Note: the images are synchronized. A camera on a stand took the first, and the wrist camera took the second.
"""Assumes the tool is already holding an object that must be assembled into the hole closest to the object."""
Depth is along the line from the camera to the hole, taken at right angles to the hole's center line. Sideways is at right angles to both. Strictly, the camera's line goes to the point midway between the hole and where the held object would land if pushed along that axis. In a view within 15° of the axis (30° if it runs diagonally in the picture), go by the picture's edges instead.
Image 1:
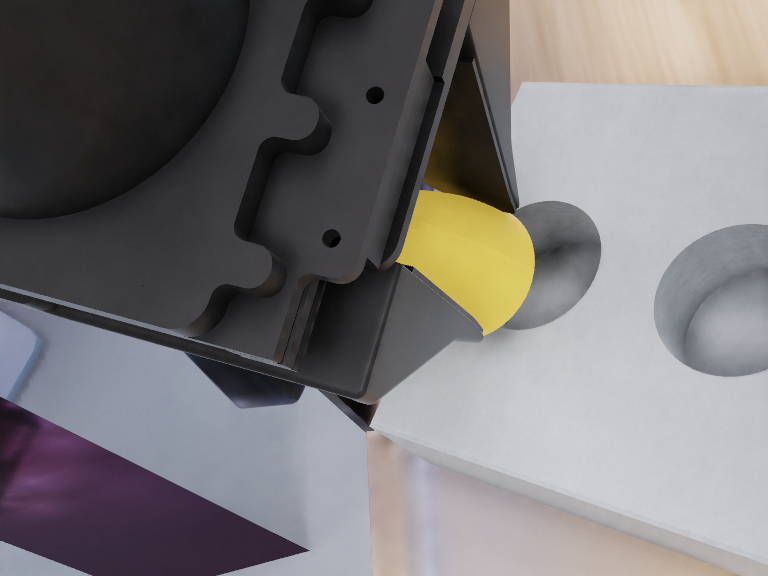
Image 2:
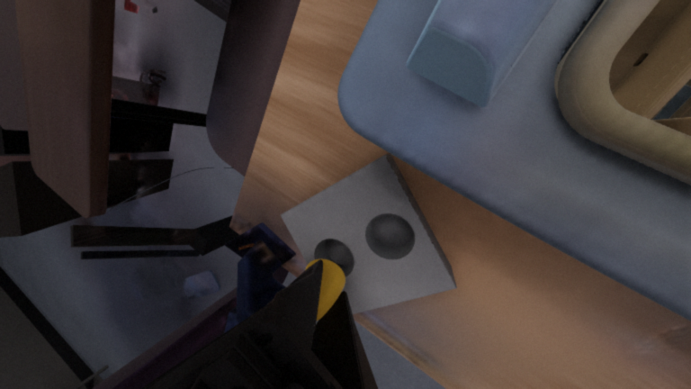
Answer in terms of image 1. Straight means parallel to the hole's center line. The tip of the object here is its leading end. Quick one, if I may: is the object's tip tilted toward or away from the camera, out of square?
Away
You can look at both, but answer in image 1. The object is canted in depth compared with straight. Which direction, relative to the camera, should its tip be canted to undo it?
Toward the camera
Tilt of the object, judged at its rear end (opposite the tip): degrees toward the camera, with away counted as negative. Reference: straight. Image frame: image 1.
7°
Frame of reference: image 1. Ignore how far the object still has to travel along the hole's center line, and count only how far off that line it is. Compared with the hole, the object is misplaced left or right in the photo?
Left
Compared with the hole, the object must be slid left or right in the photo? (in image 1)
Right
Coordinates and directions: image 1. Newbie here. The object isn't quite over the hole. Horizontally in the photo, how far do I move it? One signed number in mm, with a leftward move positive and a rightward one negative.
-11.4 mm
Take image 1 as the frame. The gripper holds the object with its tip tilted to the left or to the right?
The tip is tilted to the right.
